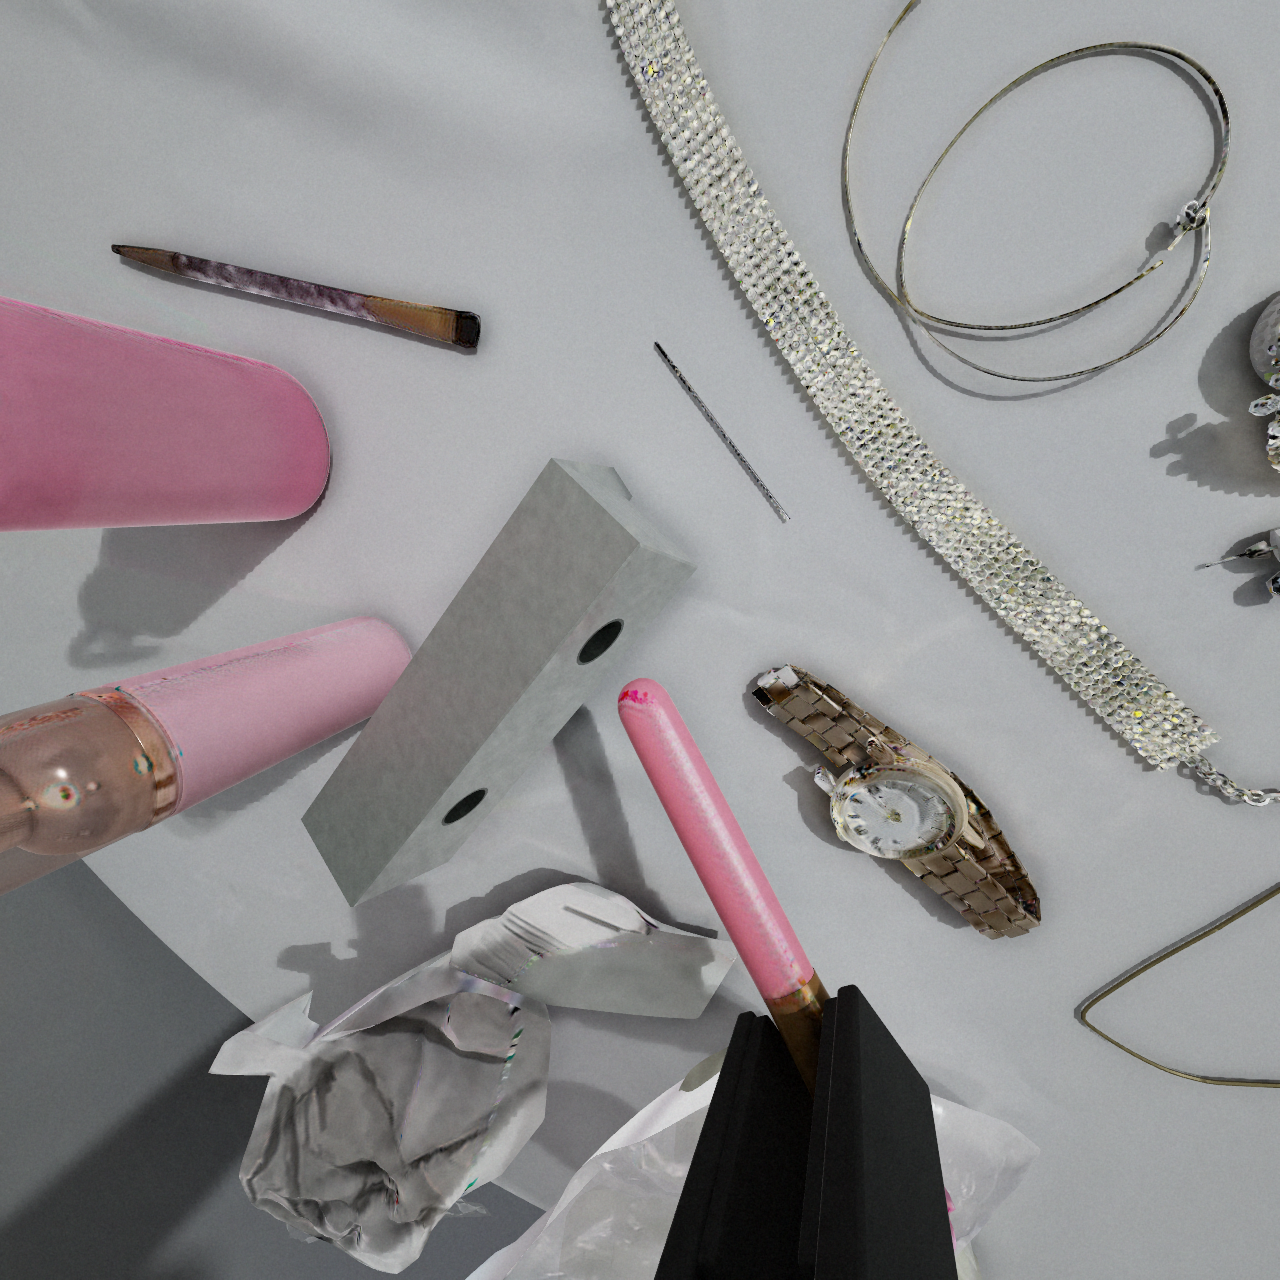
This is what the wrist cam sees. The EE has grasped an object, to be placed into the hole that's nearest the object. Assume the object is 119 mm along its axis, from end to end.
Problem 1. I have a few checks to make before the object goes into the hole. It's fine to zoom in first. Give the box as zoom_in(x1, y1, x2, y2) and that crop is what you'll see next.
zoom_in(500, 560, 850, 910)
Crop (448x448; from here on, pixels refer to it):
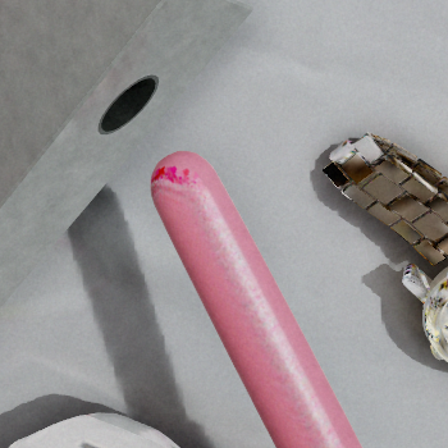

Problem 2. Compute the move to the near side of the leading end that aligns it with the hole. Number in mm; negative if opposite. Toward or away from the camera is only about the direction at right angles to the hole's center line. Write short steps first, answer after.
Leading end at (167, 155), hole at (128, 105)
Gap along the axis ≈ 13.1 mm
Pushed straight in, it lands at (122, 106)
Its miss has a component of 3.3 px to the near side
Scale that way ≈ 1.94 px/mm
Offset = 3.3 / 1.94 = 1.7 mm
Final answer: -1.7

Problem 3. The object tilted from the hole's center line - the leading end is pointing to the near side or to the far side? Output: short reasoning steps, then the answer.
If it were straight, the object would be seen about 74° from end-on
It's seen about 80° from end-on
Its rear end leans 80 - 74 = 6° to the far side, so its leading end points to the near side
Final answer: near side

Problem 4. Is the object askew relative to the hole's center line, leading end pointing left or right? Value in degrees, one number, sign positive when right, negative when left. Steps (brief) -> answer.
Leading end at (167, 155)
50 mm back along its center line: (307, 417)
If it were straight, that would be at (369, 377)
The difference has a component of 74.8 px left
At about 6.17 px/mm, that's 74.8 / 6.17 = 12.1 mm
Its rear end leans asin(12.1 / 50) = 14° that way, so its leading end points right
Final answer: 14
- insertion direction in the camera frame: [-0.65, -0.69, 0.32]
